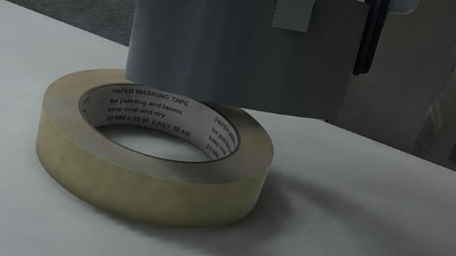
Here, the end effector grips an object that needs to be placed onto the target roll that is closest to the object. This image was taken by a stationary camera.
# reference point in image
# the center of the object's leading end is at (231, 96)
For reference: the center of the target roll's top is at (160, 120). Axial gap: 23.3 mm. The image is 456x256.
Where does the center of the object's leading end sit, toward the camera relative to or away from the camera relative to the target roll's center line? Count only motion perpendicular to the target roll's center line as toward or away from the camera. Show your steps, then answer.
Leading end at (231, 96), target roll at (160, 120)
Gap along the axis ≈ 23.3 mm
Pushed straight on, it lands at (216, 139)
Its miss has a component of 3.3 px toward the camera
Scale that way ≈ 0.86 px/mm
Offset = 3.3 / 0.86 = 3.8 mm
Final answer: toward
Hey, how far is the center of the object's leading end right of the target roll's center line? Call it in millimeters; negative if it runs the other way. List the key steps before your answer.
Leading end at (231, 96), target roll at (160, 120)
Gap along the axis ≈ 23.3 mm
Pushed straight on, it lands at (216, 139)
Its miss has a component of 59.9 px right
Scale that way ≈ 2.06 px/mm
Offset = 59.9 / 2.06 = 29.1 mm
Final answer: 29.1
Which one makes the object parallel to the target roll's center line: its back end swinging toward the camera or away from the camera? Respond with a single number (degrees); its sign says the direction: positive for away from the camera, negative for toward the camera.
-17
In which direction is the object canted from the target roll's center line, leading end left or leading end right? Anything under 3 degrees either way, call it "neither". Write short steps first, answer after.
Leading end at (231, 96)
30 mm back along its center line: (245, 29)
If it were straight, that would be at (251, 34)
The difference has a component of 6.4 px left
At about 2.23 px/mm, that's 6.4 / 2.23 = 2.9 mm
Its back end leans asin(2.9 / 30) = 6° that way, so its leading end points right
Final answer: right
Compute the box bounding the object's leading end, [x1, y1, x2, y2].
[124, 75, 340, 119]
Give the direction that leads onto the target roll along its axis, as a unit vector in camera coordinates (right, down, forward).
[-0.21, 0.79, 0.57]
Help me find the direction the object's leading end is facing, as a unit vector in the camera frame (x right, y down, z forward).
[-0.17, 0.94, 0.31]
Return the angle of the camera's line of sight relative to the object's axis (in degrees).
86
